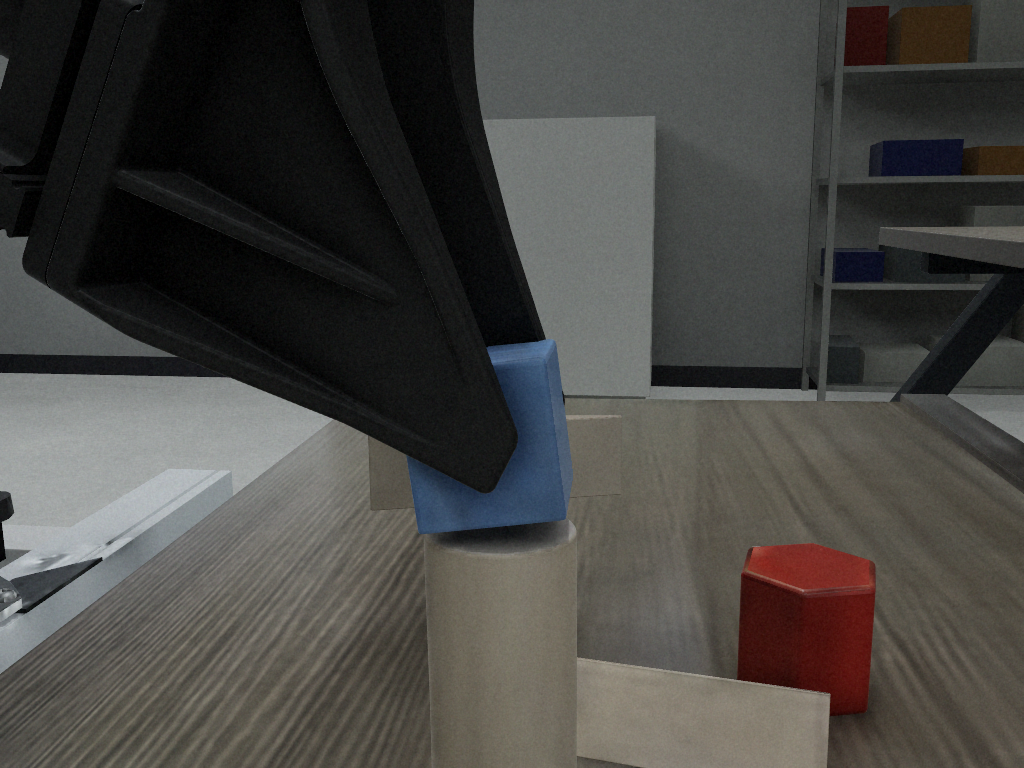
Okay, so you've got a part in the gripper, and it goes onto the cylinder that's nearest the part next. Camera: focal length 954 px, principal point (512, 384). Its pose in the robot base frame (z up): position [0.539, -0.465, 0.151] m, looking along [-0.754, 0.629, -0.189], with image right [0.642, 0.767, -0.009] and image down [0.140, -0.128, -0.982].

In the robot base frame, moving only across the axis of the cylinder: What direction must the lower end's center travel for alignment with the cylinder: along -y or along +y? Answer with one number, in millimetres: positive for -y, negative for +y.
+1

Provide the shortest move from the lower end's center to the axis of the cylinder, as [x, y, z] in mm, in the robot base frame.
[0.5, -0.6, 0.0]

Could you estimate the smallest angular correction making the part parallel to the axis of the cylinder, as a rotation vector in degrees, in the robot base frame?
[-4, 6, 0]

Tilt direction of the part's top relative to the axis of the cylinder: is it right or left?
Left

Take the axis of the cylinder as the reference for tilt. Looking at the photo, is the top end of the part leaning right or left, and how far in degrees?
Left, 7°

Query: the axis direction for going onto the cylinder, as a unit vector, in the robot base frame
[0.00, 0.00, -1.00]

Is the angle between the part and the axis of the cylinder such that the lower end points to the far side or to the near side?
Near side

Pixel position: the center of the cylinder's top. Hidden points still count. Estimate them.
(500, 526)

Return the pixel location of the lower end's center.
(501, 504)

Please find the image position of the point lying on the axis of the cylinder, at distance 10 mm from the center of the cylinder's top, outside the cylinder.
(500, 476)

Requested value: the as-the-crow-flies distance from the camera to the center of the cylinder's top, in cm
18.7 cm

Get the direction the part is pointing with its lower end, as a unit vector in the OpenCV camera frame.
[0.13, 0.98, 0.15]

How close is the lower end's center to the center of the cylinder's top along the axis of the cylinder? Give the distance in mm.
4 mm

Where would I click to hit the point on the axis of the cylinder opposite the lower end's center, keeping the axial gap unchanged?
(500, 505)
